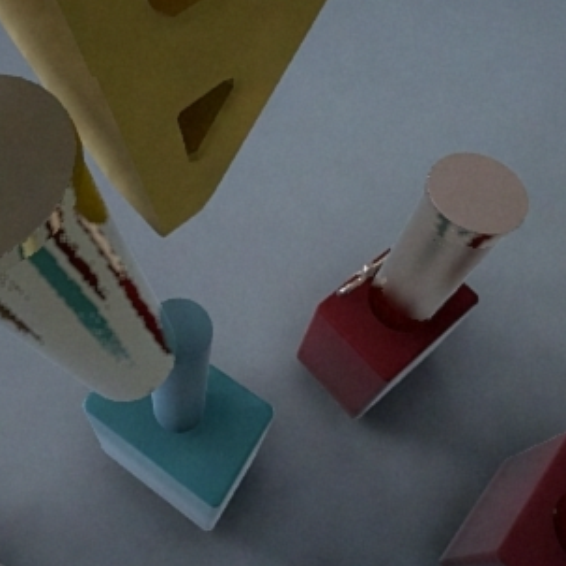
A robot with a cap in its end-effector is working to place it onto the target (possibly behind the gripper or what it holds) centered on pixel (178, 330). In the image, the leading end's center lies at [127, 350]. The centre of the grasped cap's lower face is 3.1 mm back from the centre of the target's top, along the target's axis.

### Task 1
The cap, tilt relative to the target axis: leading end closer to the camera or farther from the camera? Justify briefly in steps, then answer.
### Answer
Leading end at [127, 350]
30 mm back along its center line: [44, 256]
If it were straight, that would be at [102, 228]
The difference has a component of 19.1 px closer to the camera
At about 10.26 px/mm, that's 19.1 / 10.26 = 1.9 mm
Its back end leans asin(1.9 / 30) = 4° that way, so its leading end points farther from the camera
So: farther
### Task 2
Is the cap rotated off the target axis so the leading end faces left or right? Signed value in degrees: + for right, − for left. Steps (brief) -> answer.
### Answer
Leading end at [127, 350]
30 mm back along its center line: [44, 256]
If it were straight, that would be at [102, 228]
The difference has a component of 59.7 px left
At about 11.99 px/mm, that's 59.7 / 11.99 = 5.0 mm
Its back end leans asin(5.0 / 30) = 10° that way, so its leading end points right
So: +10
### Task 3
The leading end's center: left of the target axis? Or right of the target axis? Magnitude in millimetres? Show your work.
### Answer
Leading end at [127, 350], target at [178, 330]
Gap along the axis ≈ 3.1 mm
Pushed straight on, it lands at [129, 358]
Its miss has a component of 51.4 px left
Scale that way ≈ 7.62 px/mm
Offset = 51.4 / 7.62 = 6.7 mm
So: left, 6.7 mm
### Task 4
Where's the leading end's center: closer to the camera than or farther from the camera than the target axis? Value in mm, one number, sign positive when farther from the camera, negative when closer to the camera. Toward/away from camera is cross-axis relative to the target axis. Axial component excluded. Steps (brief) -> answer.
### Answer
Leading end at [127, 350], target at [178, 330]
Gap along the axis ≈ 3.1 mm
Pushed straight on, it lands at [129, 358]
Its miss has a component of 22.1 px closer to the camera
Scale that way ≈ 7.32 px/mm
Offset = 22.1 / 7.32 = 3.0 mm
So: -3.0
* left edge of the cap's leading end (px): [79, 358]
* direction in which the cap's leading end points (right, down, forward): [0.13, 0.49, 0.86]
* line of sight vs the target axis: 21°
